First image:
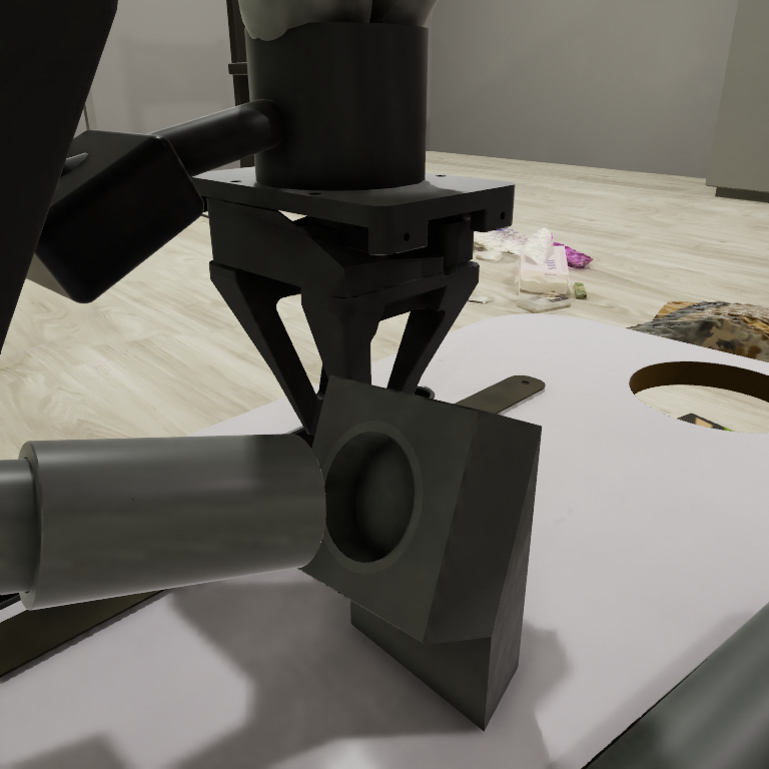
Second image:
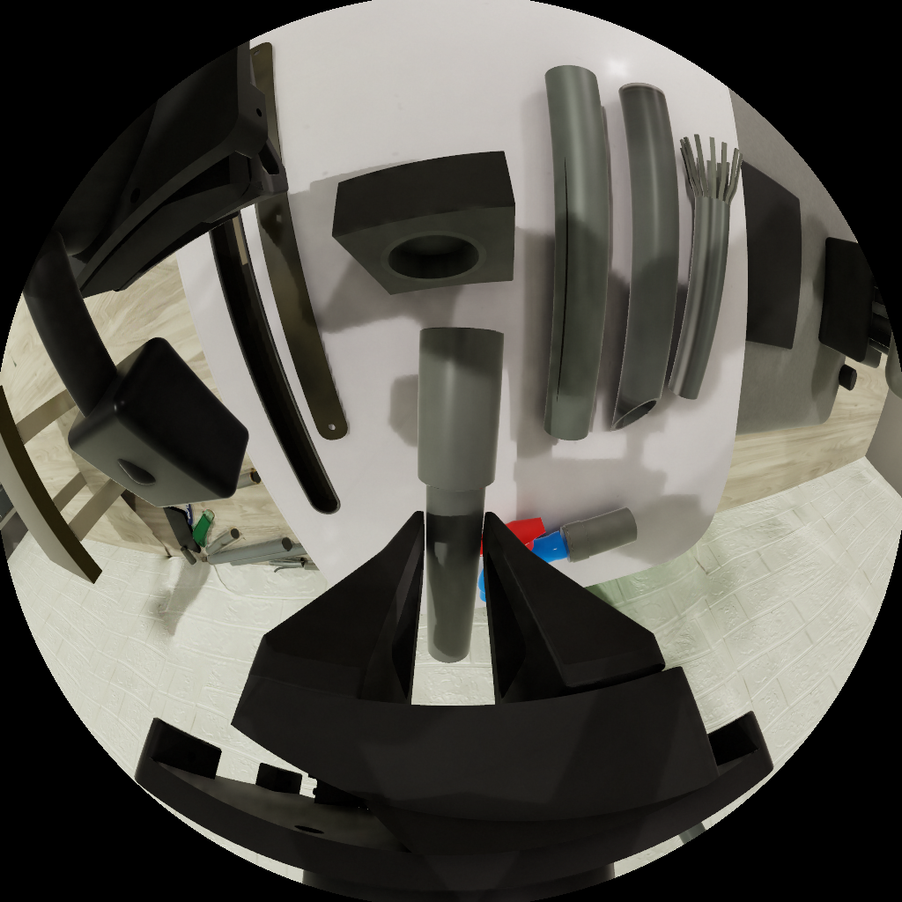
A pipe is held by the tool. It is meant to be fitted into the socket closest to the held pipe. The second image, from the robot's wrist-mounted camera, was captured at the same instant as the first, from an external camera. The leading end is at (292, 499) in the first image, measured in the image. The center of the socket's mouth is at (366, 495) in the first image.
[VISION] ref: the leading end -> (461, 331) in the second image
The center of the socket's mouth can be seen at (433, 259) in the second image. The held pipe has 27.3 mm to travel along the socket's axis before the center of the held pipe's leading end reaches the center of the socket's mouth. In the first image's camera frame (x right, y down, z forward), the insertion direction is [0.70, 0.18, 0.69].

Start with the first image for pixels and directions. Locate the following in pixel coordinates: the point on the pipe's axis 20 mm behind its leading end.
(195, 508)

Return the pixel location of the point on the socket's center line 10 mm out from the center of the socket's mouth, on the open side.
(334, 492)

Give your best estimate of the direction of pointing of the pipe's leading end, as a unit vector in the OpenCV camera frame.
[0.81, 0.02, 0.59]

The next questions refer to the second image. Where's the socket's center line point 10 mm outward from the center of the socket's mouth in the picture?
(434, 284)

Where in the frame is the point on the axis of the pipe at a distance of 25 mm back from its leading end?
(459, 409)

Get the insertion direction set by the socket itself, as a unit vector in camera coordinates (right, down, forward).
[-0.06, -0.99, -0.08]

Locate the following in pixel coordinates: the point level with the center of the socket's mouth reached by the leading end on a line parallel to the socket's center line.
(456, 257)

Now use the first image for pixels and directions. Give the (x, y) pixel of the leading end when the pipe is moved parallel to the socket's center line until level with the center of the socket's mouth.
(387, 508)

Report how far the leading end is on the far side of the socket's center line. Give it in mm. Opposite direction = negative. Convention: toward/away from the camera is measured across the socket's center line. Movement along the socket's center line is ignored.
-7

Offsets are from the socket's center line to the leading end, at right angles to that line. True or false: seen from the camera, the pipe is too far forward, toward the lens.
True

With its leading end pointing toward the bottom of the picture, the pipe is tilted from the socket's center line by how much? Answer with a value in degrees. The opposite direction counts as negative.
-9

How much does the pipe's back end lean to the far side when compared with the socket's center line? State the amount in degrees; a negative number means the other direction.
9

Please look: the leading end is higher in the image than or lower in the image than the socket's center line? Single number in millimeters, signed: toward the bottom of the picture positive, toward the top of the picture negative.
2
